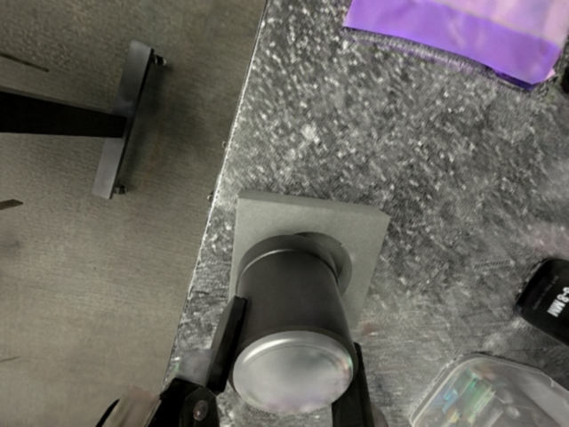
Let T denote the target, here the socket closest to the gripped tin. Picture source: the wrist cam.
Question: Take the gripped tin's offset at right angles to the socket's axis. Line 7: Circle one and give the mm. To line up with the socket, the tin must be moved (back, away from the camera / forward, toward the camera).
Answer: Back, away from the camera, 11.2 mm
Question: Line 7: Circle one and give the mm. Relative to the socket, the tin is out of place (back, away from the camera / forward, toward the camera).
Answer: Forward, toward the camera, 11.2 mm
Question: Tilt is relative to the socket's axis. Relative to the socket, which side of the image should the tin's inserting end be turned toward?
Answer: Left
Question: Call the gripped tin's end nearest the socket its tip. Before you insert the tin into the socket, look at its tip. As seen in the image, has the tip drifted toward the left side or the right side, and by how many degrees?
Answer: The right side, 5 degrees
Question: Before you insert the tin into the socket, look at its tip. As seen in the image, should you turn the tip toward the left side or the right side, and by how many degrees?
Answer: The left side, 5 degrees
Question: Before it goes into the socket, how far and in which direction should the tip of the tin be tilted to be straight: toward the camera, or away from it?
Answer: 4° away from the camera
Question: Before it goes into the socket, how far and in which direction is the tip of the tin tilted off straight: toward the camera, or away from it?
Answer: 4° toward the camera
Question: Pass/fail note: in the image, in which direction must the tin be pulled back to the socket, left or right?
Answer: Right
